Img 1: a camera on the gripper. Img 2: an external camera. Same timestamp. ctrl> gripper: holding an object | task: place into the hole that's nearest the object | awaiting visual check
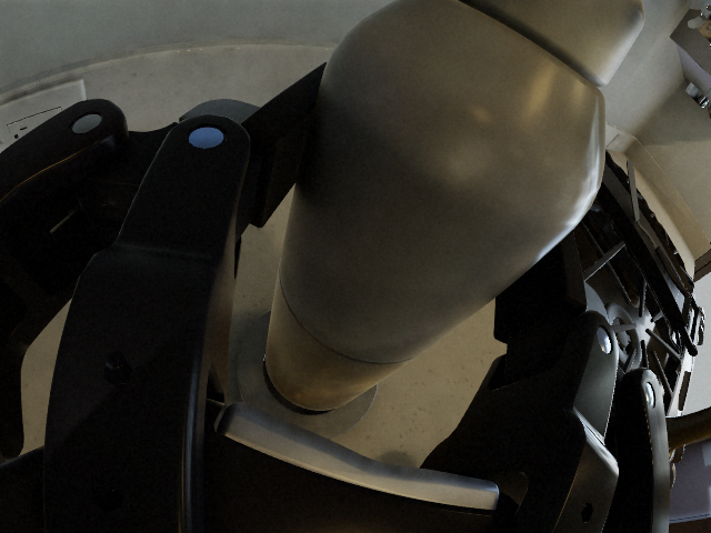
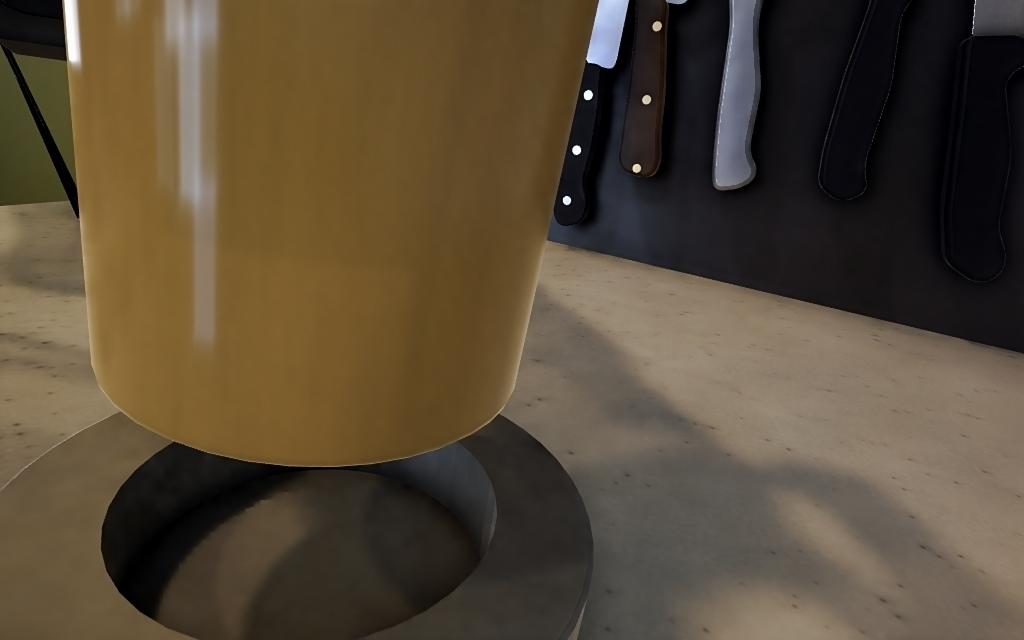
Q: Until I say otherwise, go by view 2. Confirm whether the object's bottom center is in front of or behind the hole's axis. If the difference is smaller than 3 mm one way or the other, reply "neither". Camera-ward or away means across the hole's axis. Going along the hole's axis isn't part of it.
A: neither
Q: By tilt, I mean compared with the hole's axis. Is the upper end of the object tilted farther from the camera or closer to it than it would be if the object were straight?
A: closer
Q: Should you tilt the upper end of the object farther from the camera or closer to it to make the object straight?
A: farther
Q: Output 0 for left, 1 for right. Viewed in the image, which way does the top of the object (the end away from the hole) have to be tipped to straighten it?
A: 0
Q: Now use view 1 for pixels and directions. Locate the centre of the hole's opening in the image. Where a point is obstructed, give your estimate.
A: [310, 368]
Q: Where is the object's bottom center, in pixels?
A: [317, 359]
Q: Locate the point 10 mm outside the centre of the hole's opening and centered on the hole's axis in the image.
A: [313, 364]
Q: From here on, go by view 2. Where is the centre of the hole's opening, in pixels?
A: [318, 492]
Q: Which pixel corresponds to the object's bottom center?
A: [326, 353]
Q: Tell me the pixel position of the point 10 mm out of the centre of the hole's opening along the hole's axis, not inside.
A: [321, 439]
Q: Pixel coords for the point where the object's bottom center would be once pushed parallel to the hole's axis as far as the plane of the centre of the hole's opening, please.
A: [320, 489]
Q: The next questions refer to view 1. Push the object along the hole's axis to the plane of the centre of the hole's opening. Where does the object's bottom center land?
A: [309, 369]
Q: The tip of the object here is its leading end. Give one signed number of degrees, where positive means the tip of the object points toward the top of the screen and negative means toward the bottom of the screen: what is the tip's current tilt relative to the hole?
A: -3
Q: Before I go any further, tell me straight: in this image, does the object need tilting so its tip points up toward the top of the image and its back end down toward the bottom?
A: Yes
